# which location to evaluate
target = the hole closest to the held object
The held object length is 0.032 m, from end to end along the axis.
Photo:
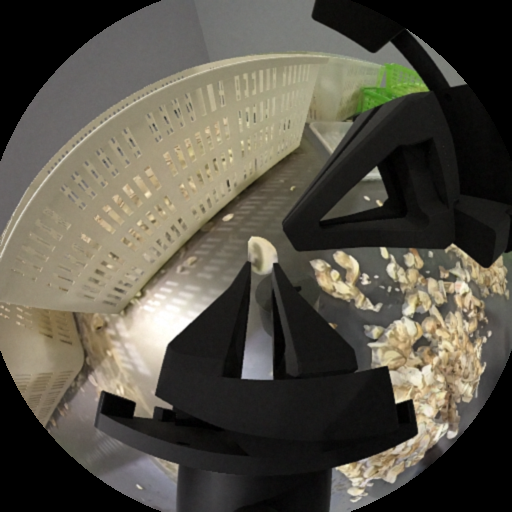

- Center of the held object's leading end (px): (264, 273)
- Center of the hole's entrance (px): (287, 290)
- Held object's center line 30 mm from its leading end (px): (258, 238)
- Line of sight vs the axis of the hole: 44°
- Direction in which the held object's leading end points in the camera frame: [0.14, 0.70, 0.70]
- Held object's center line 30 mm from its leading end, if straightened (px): (257, 233)
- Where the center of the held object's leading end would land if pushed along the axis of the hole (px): (269, 298)

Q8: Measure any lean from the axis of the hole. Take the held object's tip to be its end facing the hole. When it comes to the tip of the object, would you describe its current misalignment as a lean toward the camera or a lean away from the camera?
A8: Away

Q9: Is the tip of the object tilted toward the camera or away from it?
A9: away

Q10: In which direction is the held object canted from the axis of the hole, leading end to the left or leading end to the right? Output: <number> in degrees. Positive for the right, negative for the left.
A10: -1

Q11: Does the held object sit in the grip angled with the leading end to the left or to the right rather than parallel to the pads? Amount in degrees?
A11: Right, 9°

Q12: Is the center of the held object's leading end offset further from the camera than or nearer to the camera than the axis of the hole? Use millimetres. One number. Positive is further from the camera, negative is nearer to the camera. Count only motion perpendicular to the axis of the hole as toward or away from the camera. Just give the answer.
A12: -5.6

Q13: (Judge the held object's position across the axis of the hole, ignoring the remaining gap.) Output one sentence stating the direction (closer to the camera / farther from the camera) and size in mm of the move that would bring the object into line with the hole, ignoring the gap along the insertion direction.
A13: Move it 5.6 mm farther from the camera.
